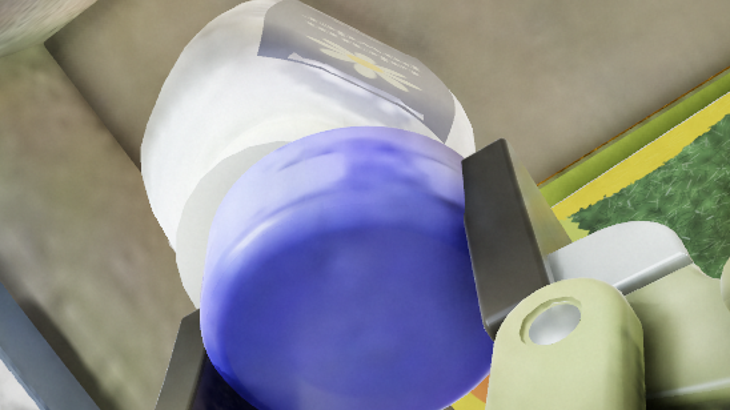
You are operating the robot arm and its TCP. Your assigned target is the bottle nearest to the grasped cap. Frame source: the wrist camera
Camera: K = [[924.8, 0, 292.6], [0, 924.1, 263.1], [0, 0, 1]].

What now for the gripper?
Tilt the grasped cap's rear end 8 degrees to the left and 17 degrees toward the viewer, pivoting on its leading end. Shift the grasped cap 9.3 mm to the left and 8.6 mm away from the viewer. Then guide it straight on.
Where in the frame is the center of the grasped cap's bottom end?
(352,250)
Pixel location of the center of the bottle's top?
(288,252)
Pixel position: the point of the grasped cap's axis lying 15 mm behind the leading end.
(361,324)
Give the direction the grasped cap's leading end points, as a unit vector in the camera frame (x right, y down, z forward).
[-0.02, -0.63, 0.78]
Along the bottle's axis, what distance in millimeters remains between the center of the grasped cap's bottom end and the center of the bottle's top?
18.2 mm
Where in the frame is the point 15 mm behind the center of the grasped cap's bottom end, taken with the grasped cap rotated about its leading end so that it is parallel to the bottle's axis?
(350,292)
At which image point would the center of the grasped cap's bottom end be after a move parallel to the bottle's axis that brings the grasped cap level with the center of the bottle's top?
(354,209)
